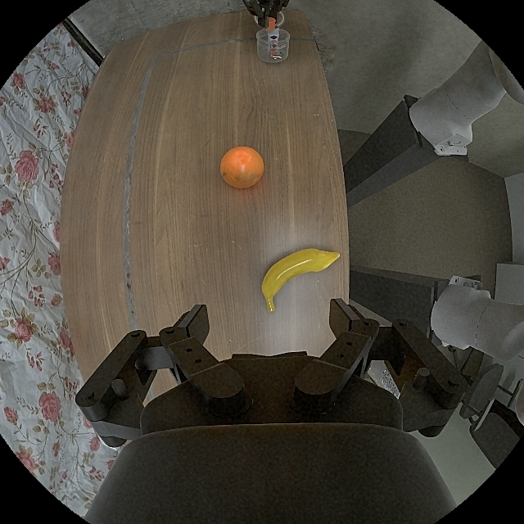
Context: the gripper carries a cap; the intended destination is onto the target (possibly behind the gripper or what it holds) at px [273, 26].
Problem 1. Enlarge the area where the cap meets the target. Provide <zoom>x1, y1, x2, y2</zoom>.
<zoom>240, 0, 340, 100</zoom>
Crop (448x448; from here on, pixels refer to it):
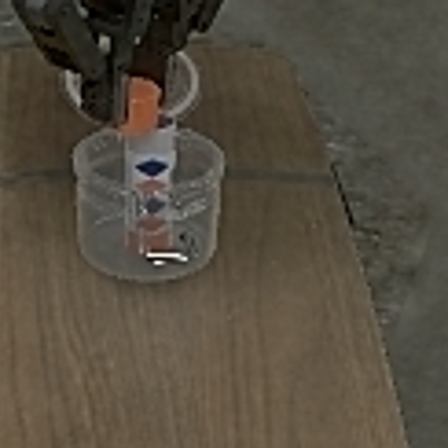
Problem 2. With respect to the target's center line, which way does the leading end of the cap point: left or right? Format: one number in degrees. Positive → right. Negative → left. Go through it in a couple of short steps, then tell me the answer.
Leading end at (130, 122)
20 mm back along its center line: (131, 94)
If it were straight, that would be at (129, 93)
The difference has a component of 1.9 px right
At about 2.07 px/mm, that's 1.9 / 2.07 = 0.9 mm
Its top leans asin(0.9 / 20) = 3° that way, so its leading end points left
Answer: -3
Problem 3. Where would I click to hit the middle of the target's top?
(150, 120)
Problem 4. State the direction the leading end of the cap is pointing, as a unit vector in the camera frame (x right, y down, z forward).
[-0.02, -0.10, 0.99]
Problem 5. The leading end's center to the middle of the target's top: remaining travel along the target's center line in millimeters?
Can't tell exactly at this size: about 0 to 32 mm. A closer look would help.
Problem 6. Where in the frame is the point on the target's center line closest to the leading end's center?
(150, 113)
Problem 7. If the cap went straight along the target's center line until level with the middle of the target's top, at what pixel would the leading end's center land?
(130, 129)
